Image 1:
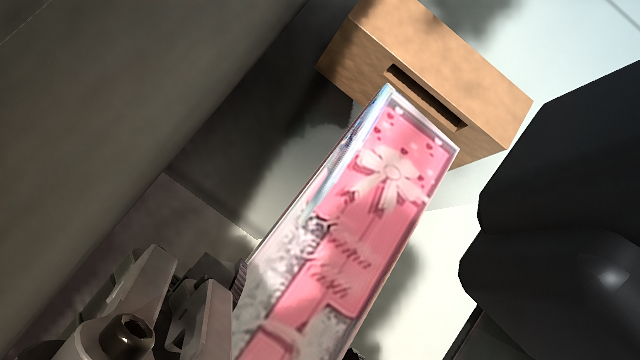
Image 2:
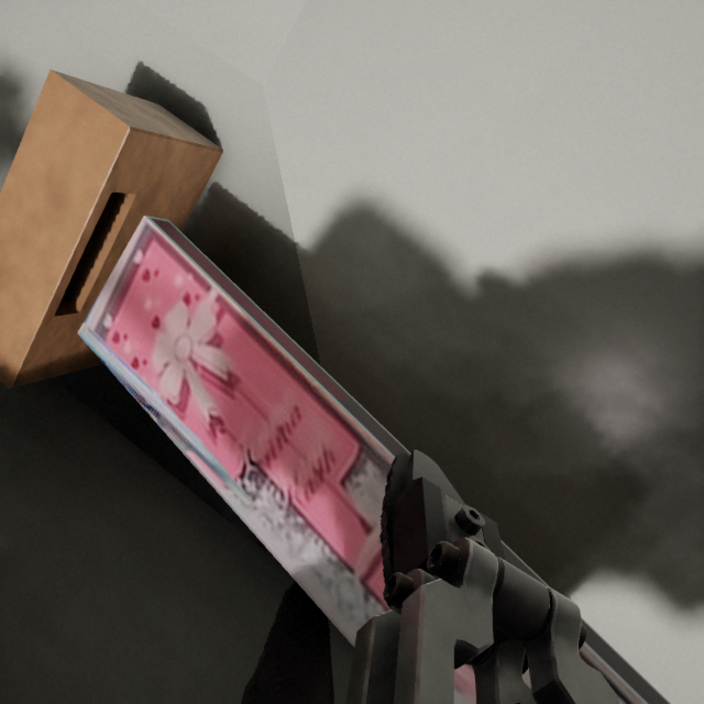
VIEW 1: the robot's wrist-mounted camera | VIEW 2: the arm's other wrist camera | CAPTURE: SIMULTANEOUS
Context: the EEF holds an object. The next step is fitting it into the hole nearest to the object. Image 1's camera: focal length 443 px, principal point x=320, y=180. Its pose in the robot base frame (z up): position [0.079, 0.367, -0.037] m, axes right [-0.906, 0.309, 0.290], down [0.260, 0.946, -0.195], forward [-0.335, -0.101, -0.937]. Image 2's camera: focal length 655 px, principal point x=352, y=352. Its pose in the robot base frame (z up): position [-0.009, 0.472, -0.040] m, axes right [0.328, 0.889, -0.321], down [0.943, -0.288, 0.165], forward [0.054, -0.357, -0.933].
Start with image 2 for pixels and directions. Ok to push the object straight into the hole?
No. Swing the object's tail end 7.2° up in the image and 7.8° away from the camera, pivoting on its leading end. Shift the object 4.4 mm away from the camera. Then guide it straight in.
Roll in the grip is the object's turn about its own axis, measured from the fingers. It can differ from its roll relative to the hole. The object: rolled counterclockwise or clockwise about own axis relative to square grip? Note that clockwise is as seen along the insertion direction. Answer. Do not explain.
Clockwise
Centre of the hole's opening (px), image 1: x=424, y=99
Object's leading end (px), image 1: x=417, y=120
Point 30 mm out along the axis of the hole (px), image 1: x=396, y=142
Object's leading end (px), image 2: x=122, y=276
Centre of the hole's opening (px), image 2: x=94, y=256
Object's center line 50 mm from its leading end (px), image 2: x=215, y=375
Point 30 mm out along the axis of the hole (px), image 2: x=159, y=305
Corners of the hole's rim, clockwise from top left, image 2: x=111, y=191, x=137, y=194, x=80, y=312, x=53, y=316
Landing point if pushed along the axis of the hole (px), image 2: x=89, y=251
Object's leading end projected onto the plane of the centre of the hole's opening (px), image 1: x=431, y=98
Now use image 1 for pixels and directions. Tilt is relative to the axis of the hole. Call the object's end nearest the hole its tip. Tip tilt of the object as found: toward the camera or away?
As found, the tip is tilted 10.6° away from the camera.
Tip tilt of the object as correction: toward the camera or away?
As correction, the tip should be tilted 10.6° toward the camera.
